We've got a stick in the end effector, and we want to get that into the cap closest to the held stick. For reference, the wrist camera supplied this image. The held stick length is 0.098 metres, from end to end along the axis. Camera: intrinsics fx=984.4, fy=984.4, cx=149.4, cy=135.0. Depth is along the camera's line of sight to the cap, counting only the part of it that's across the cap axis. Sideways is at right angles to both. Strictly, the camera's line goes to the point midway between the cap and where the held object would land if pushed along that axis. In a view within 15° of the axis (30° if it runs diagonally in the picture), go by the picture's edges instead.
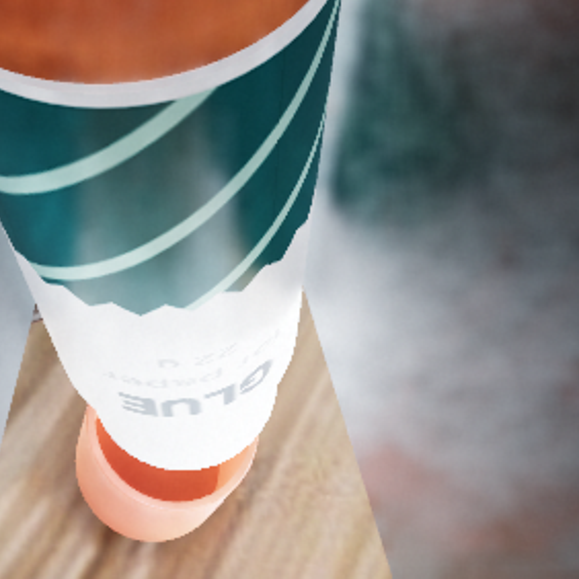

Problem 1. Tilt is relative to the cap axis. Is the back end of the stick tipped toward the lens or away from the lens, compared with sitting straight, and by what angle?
Toward the lens, 6°
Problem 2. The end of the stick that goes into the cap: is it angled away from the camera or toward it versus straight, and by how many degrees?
Away from the camera, 6°
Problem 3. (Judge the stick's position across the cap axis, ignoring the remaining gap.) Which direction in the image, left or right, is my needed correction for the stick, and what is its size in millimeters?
Right, 1.7 mm
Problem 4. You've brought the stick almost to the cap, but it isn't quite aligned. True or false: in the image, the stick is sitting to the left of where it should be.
True
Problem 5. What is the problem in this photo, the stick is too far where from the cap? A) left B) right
A
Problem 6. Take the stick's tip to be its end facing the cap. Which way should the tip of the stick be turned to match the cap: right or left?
Left
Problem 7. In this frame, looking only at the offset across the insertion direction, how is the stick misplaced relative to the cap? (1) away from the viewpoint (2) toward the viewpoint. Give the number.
2
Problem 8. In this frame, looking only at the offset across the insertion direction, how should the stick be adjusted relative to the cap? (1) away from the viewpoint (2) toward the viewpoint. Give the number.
1
